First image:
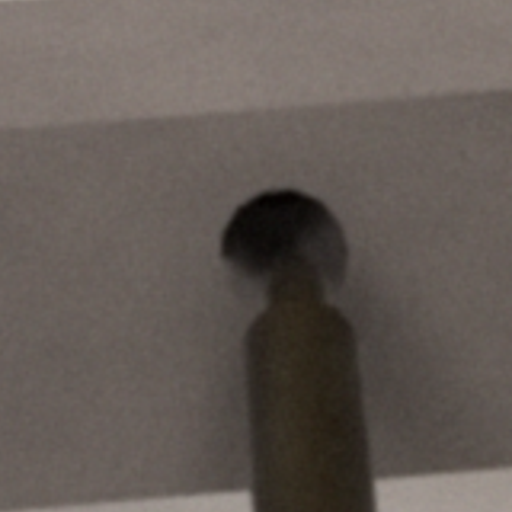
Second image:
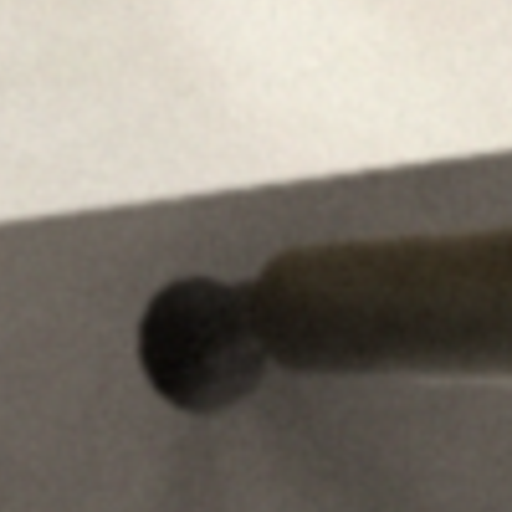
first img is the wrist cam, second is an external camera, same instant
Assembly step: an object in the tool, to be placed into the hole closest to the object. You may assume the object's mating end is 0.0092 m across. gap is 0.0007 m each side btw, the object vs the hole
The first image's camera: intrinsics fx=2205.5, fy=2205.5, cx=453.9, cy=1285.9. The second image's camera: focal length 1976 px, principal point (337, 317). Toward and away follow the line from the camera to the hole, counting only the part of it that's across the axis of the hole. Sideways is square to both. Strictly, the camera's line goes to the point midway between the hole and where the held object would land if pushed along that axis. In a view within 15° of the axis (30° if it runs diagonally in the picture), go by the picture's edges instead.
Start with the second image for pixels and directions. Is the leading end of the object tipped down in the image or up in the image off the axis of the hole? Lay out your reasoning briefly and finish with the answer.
Leading end at (212, 312)
30 mm back along its center line: (428, 307)
If it were straight, that would be at (418, 221)
The difference has a component of 82.8 px down in the image
At about 16.24 px/mm, that's 82.8 / 16.24 = 5.1 mm
Its rear end leans asin(5.1 / 30) = 10° that way, so its leading end points up in the image
=> Up
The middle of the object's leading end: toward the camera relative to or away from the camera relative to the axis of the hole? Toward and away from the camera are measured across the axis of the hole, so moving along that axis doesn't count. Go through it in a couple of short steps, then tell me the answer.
The second image: leading end at (212, 312), hole at (203, 345)
The first image: leading end at (291, 234), hole at (284, 255)
Let g be the gap along the axis, d the offset away from the second image's camera, and s the offset downward in the second image
s ≈ -2.0 mm
In the second image it looks 1.6 mm out along the axis: 0.45 g + 0.89 d + 0.01 s = 1.6
In the first image it looks 0.7 mm across the axis (right is positive): 0.98 d + 0.18 s = 0.7
Solving: g = 1.5 mm, d = 1.1 mm
=> Away
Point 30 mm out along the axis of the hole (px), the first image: (304, 435)
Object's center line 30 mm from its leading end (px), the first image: (312, 480)
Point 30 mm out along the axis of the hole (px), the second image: (407, 262)
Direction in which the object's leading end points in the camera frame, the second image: [-0.50, 0.01, 0.87]
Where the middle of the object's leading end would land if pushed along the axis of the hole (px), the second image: (205, 315)
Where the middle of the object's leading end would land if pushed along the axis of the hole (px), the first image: (290, 227)
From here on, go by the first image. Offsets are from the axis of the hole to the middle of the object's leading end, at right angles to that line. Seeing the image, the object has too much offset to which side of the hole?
The right
